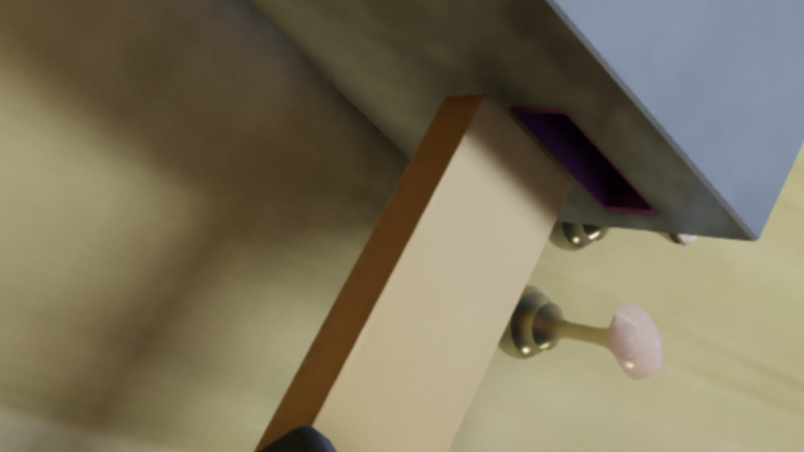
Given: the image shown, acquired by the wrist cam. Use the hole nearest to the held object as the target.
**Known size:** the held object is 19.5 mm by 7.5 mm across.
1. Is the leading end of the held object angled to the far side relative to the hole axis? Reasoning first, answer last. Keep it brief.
If it were straight, the held object would be seen about 67° from end-on
It's seen about 63° from end-on
Its rear end leans 67 - 63 = 4° to the near side, so its leading end points to the far side
=> yes
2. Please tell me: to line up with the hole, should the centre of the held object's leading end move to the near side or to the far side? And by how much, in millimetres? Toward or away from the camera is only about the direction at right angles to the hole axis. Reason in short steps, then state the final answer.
Leading end at (511, 139), hole at (585, 162)
Gap along the axis ≈ 2.7 mm
Pushed straight in, it lands at (520, 122)
Its miss has a component of 4.5 px to the near side
Scale that way ≈ 3.22 px/mm
Offset = 4.5 / 3.22 = 1.4 mm
=> far side, 1.4 mm
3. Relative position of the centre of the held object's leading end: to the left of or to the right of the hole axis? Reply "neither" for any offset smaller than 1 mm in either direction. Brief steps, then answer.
Leading end at (511, 139), hole at (585, 162)
Gap along the axis ≈ 2.7 mm
Pushed straight in, it lands at (520, 122)
Its miss has a component of 76.0 px left
Scale that way ≈ 7.92 px/mm
Offset = 76.0 / 7.92 = 9.6 mm
=> left
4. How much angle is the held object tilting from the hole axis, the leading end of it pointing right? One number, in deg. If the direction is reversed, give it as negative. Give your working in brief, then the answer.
Leading end at (511, 139)
30 mm back along its center line: (407, 344)
If it were straight, that would be at (397, 343)
The difference has a component of 10.2 px right
At about 8.54 px/mm, that's 10.2 / 8.54 = 1.2 mm
Its rear end leans asin(1.2 / 30) = 2° that way, so its leading end points left
=> -2
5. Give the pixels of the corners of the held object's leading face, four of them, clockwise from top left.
(444, 92), (487, 89), (575, 184), (532, 184)
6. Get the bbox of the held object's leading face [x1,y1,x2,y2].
[444, 89, 575, 184]
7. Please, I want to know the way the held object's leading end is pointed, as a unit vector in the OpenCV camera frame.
[0.44, -0.80, 0.40]
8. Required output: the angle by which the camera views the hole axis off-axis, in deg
66°
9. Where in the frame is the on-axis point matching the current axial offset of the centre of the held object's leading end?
(576, 179)
